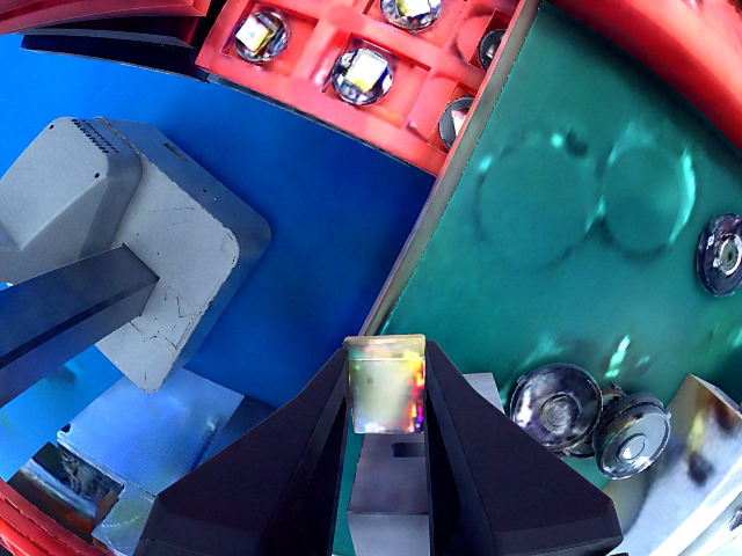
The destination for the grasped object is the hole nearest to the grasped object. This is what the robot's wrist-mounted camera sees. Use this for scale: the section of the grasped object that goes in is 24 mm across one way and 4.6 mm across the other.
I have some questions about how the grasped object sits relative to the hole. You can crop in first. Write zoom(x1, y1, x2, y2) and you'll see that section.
zoom(250, 316, 490, 556)
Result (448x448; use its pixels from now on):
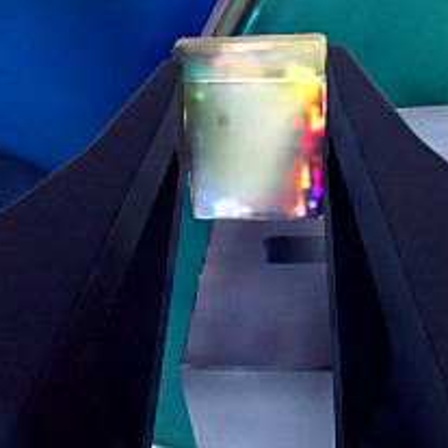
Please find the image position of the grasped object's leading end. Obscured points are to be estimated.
(262, 213)
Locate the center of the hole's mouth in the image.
(335, 248)
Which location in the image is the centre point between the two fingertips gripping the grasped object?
(254, 80)
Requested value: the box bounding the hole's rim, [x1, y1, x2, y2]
[261, 231, 410, 263]
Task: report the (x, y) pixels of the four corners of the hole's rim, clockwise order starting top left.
(264, 236), (406, 231), (410, 258), (261, 263)
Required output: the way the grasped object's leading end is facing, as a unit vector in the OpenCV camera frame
[0.08, 0.98, 0.21]
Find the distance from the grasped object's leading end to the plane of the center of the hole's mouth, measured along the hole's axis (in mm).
11.6
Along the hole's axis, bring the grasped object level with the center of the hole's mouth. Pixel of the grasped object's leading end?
(266, 261)
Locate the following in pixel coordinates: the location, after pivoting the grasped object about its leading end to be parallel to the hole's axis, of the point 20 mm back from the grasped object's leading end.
(254, 118)
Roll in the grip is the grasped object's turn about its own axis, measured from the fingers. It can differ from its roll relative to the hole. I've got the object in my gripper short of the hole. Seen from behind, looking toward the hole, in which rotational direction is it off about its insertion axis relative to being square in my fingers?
Clockwise
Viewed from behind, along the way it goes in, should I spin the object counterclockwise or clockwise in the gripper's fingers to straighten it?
counterclockwise
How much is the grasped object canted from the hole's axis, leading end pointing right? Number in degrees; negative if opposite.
-0.3
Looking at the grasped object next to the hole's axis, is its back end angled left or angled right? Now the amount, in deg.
0.3 deg right
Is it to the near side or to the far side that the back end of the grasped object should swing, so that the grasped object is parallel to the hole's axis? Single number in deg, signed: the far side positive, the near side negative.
-3.4
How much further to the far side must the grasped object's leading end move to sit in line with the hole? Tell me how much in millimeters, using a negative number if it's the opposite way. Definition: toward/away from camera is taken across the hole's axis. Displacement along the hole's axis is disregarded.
2.5
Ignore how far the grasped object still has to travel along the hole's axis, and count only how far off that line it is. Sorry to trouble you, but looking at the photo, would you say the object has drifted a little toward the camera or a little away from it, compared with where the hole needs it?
toward
